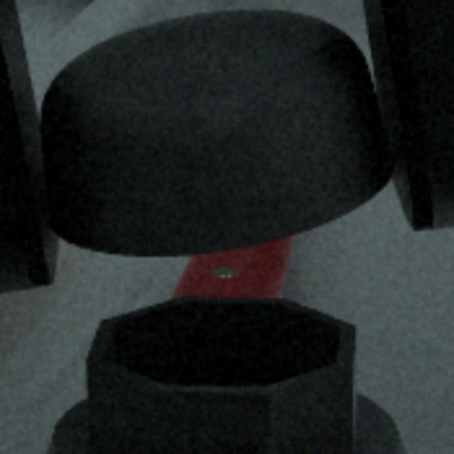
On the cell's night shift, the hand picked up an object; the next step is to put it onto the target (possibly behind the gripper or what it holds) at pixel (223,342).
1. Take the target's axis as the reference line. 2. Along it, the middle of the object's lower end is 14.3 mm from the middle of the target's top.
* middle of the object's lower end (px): (218, 184)
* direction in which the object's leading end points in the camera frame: [0.18, 0.92, 0.34]
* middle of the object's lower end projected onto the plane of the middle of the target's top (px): (221, 335)
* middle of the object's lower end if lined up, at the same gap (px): (220, 190)
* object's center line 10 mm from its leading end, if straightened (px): (216, 74)
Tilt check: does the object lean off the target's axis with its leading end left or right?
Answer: right
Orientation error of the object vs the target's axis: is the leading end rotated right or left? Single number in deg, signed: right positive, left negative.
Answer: 8
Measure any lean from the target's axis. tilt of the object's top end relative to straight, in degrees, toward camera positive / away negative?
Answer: +3°
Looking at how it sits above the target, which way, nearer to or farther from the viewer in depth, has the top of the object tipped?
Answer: Toward the viewer
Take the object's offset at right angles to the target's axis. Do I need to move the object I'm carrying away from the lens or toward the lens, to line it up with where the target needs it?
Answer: I need to move it toward the lens.
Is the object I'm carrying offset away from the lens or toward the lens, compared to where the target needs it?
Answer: It's offset away from the lens.
